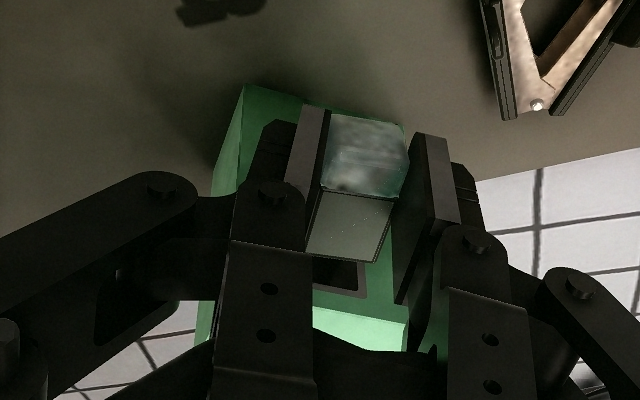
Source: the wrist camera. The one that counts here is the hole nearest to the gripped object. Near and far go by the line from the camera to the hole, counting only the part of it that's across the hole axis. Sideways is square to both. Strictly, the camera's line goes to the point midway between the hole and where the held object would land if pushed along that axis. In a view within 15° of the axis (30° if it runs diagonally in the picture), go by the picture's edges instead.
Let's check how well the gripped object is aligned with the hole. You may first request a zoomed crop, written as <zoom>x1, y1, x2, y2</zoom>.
<zoom>200, 120, 480, 400</zoom>
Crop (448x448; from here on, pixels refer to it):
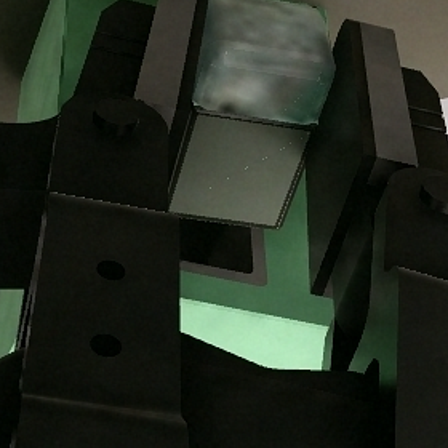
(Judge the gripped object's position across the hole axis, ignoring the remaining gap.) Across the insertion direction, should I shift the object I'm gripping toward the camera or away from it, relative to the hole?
I should shift it toward the camera.
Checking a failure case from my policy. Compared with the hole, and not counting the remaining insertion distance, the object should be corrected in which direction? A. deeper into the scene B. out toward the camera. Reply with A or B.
B
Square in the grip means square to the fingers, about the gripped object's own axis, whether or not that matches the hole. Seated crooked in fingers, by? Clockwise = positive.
-8.7°
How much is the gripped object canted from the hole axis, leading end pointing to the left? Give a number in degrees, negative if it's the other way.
-8.5
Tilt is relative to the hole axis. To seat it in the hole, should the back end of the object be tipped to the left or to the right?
right
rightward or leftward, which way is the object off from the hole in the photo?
rightward
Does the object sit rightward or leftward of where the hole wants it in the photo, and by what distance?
Rightward, 2 mm
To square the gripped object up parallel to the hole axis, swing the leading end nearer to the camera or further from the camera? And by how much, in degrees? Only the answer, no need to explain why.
Further, 3.6°
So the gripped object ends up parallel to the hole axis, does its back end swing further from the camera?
No
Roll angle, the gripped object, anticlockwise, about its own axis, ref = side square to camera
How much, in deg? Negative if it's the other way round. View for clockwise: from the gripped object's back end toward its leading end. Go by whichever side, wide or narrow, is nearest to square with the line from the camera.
16.1
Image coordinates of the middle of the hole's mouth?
(186, 213)
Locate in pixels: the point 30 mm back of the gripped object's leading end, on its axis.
(266, 36)
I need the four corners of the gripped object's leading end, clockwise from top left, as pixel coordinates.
(153, 145), (270, 162), (281, 234), (156, 217)
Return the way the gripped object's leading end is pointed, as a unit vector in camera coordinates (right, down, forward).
[-0.23, 0.76, 0.61]
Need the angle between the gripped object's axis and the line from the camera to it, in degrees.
49.9°
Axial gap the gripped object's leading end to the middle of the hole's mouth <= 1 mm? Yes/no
No
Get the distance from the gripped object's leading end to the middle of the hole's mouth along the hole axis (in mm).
6 mm
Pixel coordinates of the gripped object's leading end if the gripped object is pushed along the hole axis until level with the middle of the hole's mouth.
(202, 212)
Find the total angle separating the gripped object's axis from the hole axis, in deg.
9.3°
